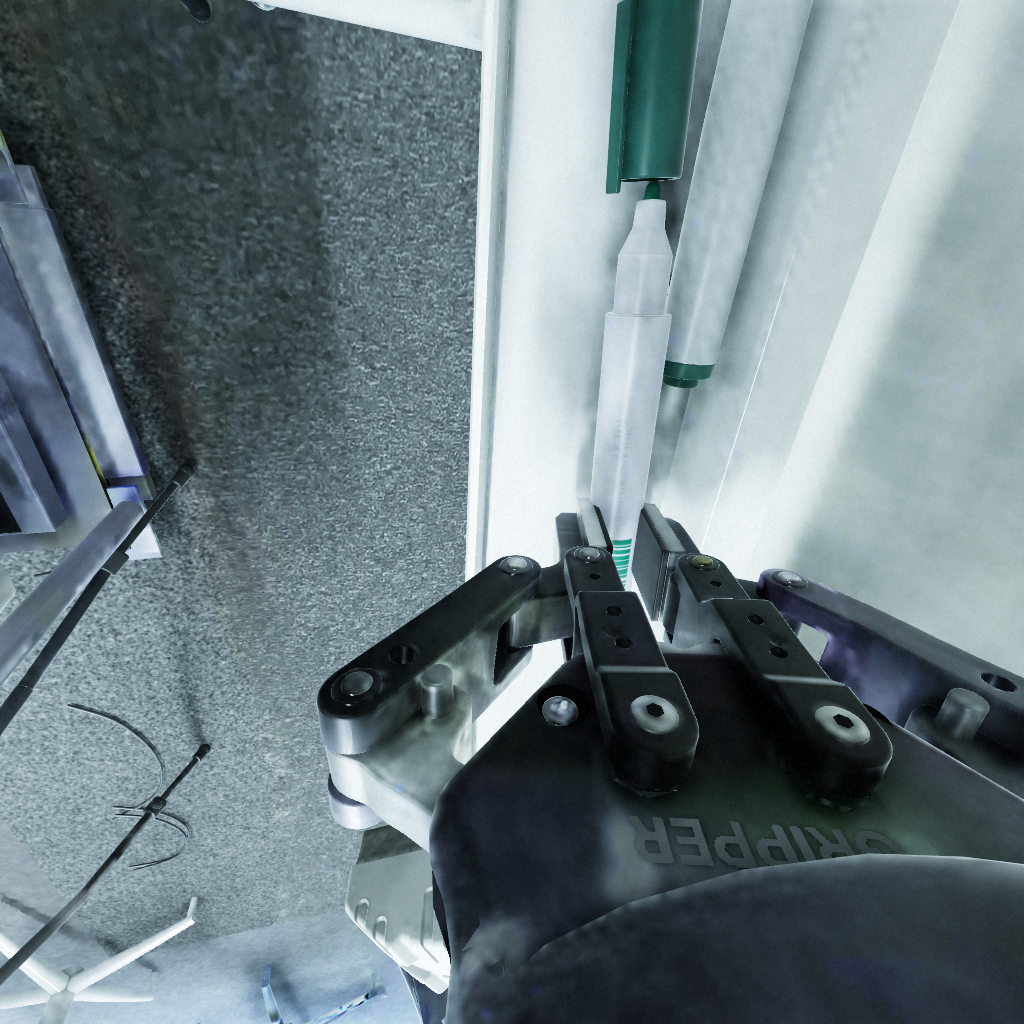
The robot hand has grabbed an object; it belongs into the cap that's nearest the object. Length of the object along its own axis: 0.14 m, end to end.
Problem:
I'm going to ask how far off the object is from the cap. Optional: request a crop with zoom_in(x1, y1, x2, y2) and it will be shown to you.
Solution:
zoom_in(580, 110, 780, 310)
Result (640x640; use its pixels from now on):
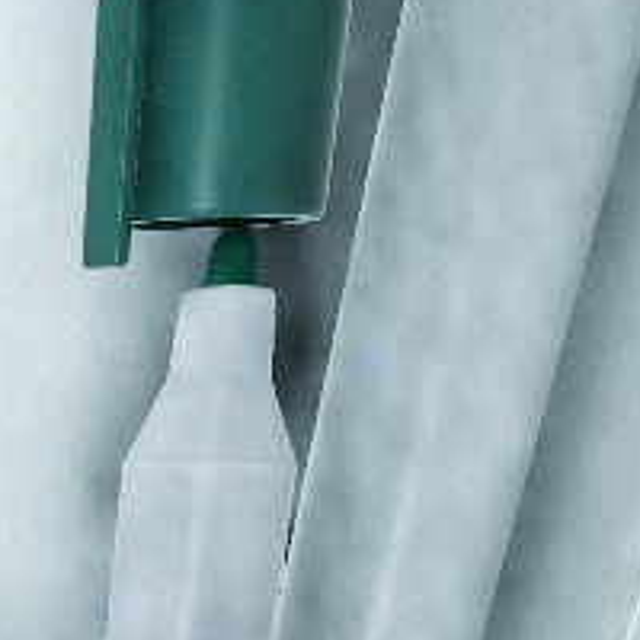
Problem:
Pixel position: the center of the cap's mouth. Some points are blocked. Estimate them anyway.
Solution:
[209, 223]
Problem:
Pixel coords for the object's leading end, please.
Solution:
[236, 229]
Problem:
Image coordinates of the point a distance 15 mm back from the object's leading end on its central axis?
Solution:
[210, 451]
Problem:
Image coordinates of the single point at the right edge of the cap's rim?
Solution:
[301, 219]
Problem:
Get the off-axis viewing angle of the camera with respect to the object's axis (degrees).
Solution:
82°
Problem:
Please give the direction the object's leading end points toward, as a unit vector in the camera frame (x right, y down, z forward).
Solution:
[0.01, -0.90, -0.44]
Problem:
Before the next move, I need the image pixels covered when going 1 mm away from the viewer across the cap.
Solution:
0.7
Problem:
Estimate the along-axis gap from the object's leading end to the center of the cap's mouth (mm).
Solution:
0.8 mm
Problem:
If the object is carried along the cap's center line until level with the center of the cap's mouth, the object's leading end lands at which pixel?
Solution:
[237, 218]
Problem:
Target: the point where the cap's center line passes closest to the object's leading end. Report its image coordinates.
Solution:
[208, 234]
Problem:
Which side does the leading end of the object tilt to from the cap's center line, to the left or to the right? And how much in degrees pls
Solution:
Right, 1°
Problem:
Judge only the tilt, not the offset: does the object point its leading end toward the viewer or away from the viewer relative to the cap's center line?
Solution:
Away
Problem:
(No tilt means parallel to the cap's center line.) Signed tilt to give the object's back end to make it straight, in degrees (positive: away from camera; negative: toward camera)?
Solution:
+5°
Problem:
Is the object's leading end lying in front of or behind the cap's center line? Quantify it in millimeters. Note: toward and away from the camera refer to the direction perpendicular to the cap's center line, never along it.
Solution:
Unclear from this view: probably between 21.0 mm in front and 2.0 mm in front. A closer look or another angle would help.
